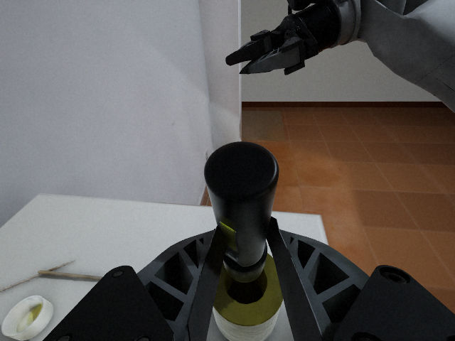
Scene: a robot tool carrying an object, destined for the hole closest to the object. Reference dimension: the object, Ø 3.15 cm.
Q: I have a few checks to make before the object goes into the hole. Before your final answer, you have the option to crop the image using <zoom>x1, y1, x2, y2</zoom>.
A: <zoom>130, 81, 390, 341</zoom>
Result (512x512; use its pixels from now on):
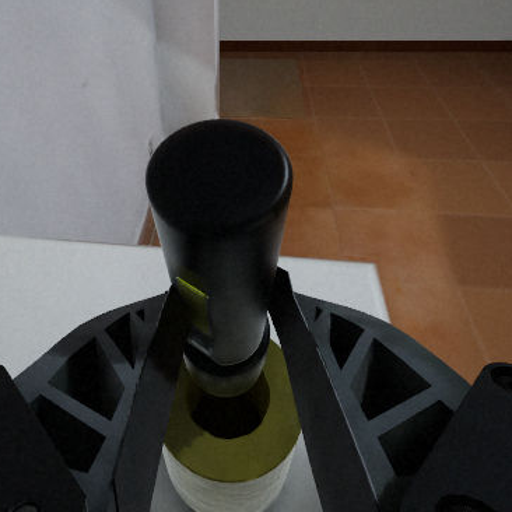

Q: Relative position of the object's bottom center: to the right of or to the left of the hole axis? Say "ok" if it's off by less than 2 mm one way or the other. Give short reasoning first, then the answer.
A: Bottom at (224, 355), hole at (226, 391)
Gap along the axis ≈ 5.9 mm
Pushed straight in, it lands at (224, 362)
Its miss has a component of 2.4 px to the left
Scale that way ≈ 2.51 px/mm
Offset = 2.4 / 2.51 = 1.0 mm
So: ok

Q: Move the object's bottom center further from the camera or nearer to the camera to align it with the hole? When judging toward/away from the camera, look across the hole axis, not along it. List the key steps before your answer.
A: Bottom at (224, 355), hole at (226, 391)
Gap along the axis ≈ 5.9 mm
Pushed straight in, it lands at (224, 362)
Its miss has a component of 28.3 px further from the camera
Scale that way ≈ 2.53 px/mm
Offset = 28.3 / 2.53 = 11.2 mm
So: Nearer

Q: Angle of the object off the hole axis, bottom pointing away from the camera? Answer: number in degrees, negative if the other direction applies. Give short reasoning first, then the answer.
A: Bottom at (224, 355)
50 mm back along its center line: (223, 310)
If it were straight, that would be at (224, 280)
The difference has a component of 28.8 px nearer to the camera
At about 2.74 px/mm, that's 28.8 / 2.74 = 10.5 mm
Its rear end leans asin(10.5 / 50) = 12° that way, so its bottom points further from the camera
So: 12

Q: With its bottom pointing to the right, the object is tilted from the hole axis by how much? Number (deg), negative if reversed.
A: 1

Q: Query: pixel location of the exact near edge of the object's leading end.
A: (224, 397)

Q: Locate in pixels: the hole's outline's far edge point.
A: (226, 349)

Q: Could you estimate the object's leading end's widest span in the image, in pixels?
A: 80

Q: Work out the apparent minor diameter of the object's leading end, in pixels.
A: 75

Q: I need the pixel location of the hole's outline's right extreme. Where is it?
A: (270, 393)

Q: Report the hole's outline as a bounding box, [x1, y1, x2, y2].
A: [184, 349, 270, 439]

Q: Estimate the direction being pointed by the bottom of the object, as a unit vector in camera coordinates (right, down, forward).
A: [0.07, 0.61, 0.79]

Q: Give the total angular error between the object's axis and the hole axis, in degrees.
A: 12
